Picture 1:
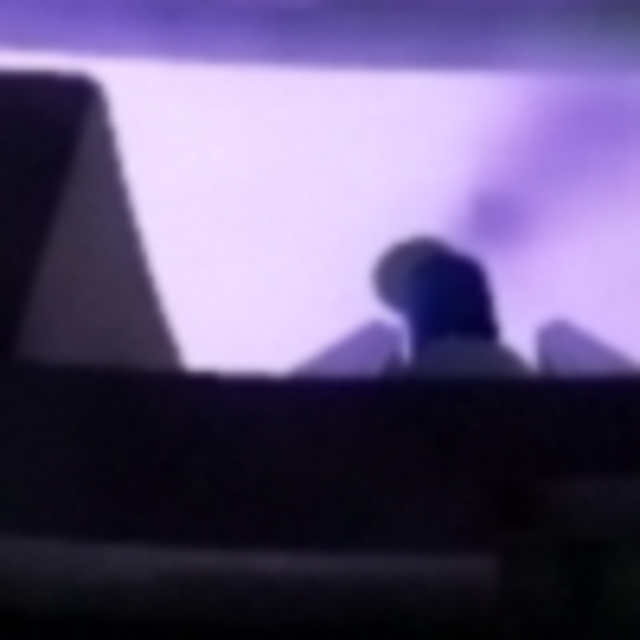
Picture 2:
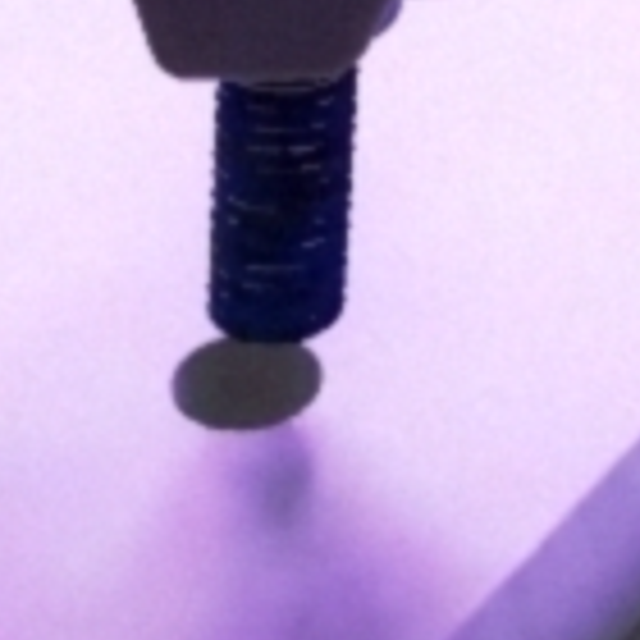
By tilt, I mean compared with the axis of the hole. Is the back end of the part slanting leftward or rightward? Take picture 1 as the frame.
It slants leftward.
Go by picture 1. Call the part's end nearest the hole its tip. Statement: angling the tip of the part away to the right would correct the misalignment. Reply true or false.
false
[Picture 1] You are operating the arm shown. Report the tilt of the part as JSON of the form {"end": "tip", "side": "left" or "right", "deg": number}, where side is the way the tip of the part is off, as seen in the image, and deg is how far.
{"end": "tip", "side": "right", "deg": 4}
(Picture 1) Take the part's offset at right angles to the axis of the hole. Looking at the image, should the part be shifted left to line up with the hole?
Yes
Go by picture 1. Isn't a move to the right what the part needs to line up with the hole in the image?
No
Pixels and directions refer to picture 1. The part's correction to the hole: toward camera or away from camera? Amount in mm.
Away from camera, 2.9 mm.
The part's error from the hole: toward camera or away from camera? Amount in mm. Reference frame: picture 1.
Toward camera, 2.9 mm.
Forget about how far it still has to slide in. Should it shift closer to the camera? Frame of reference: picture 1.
No
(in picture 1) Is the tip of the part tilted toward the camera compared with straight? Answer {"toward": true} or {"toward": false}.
{"toward": false}
